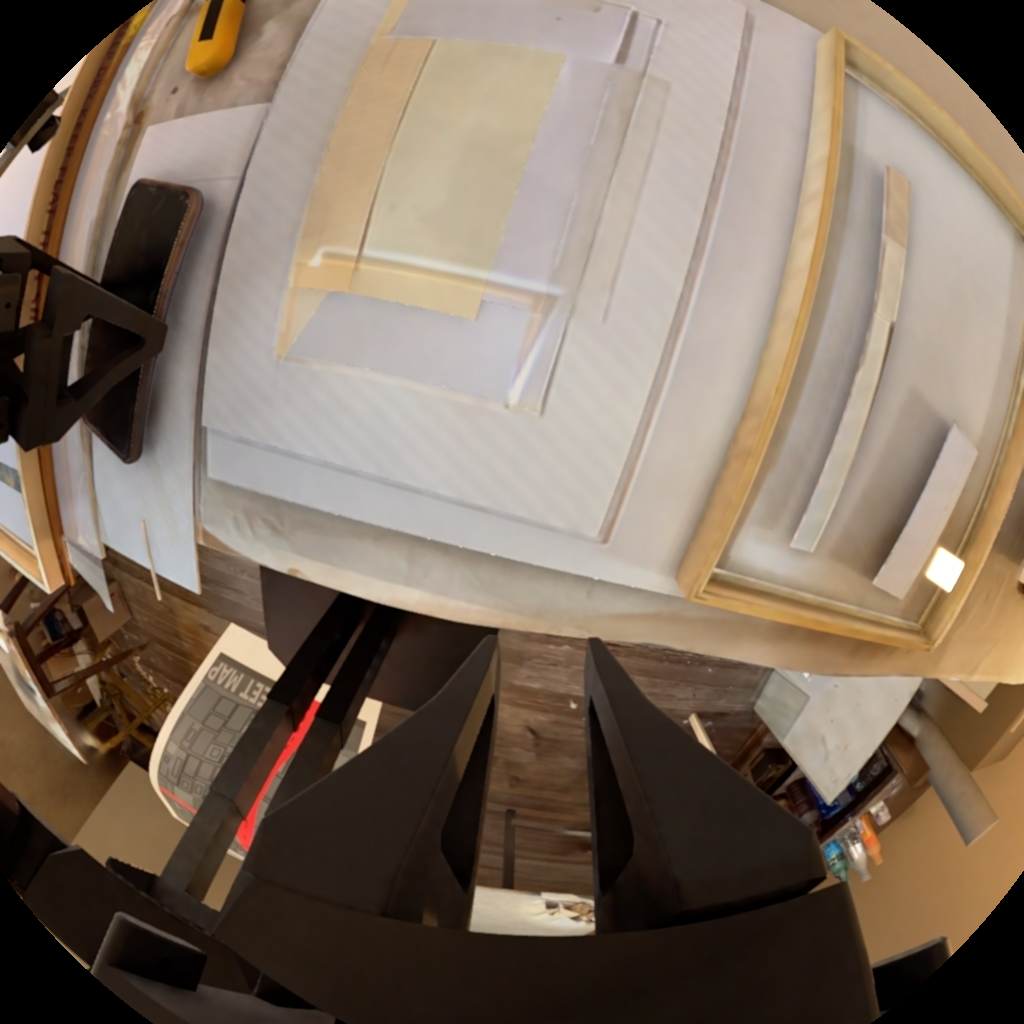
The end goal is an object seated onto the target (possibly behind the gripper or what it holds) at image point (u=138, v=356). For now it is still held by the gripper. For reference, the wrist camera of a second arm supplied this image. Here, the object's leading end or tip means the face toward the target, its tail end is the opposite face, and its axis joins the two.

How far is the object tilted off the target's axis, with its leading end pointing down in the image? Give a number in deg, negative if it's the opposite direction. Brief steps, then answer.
Leading end at [131, 318]
10 mm back along its center line: [117, 319]
If it were straight, that would be at [118, 319]
The difference has a component of 0.4 px up in the image
At about 1.86 px/mm, that's 0.4 / 1.86 = 0.2 mm
Its tail end leans asin(0.2 / 10) = 1° that way, so its leading end points down in the image
Final answer: 1
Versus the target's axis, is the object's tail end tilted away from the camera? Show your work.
If it were straight, the object would be seen about 53° from end-on
It's seen about 59° from end-on
Its tail end leans 59 - 53 = 6° away from the camera, so its leading end points toward the camera
Final answer: yes
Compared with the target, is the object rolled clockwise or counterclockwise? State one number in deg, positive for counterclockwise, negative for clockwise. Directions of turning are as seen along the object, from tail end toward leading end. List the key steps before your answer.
Across its leading end, its midline runs from [113, 439] to [175, 185]
Matched to the target, that would run from [124, 447] to [162, 185]
So it's rolled about 11° clockwise
Final answer: -11
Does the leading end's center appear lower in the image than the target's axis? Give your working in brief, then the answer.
Leading end at [131, 318], target at [138, 356]
Gap along the axis ≈ 4.9 mm
Pushed straight on, it lands at [138, 318]
Its miss has a component of 38.5 px up in the image
Scale that way ≈ 1.78 px/mm
Offset = 38.5 / 1.78 = 21.6 mm
Final answer: no
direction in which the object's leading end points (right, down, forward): [0.15, -0.33, 0.93]
